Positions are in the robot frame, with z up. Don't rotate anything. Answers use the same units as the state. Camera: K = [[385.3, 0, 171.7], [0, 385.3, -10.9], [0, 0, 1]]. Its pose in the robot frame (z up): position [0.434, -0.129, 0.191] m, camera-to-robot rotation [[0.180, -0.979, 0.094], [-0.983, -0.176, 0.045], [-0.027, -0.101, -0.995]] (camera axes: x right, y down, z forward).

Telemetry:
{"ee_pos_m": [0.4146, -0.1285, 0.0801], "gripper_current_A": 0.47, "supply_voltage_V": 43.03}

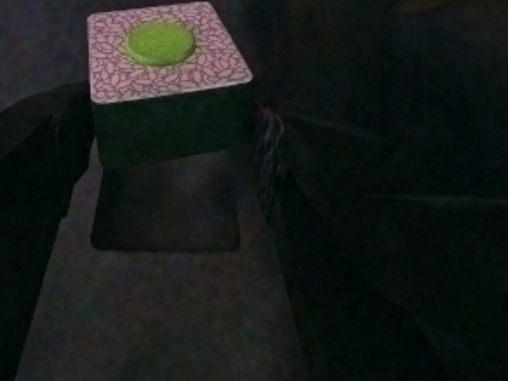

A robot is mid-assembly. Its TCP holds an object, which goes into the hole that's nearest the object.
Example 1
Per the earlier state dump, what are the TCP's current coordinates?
[0.4146, -0.1285, 0.0801]

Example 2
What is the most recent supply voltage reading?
43.03 V

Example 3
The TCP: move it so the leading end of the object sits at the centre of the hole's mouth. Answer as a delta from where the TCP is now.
[-0.0251, -0.0053, -0.0136]
